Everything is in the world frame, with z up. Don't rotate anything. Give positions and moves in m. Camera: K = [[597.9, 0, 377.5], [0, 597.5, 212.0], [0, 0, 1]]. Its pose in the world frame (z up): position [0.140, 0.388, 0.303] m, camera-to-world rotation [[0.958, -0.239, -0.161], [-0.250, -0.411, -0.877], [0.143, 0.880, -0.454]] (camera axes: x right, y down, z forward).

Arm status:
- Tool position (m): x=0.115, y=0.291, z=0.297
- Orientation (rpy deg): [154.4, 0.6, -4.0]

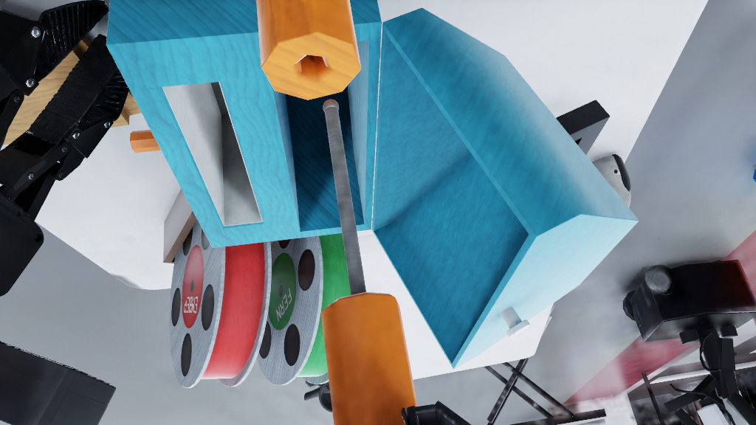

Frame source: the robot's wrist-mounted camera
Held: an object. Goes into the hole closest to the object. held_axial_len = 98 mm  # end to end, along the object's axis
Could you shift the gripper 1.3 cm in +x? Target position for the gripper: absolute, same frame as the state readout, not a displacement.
x=0.128, y=0.291, z=0.297
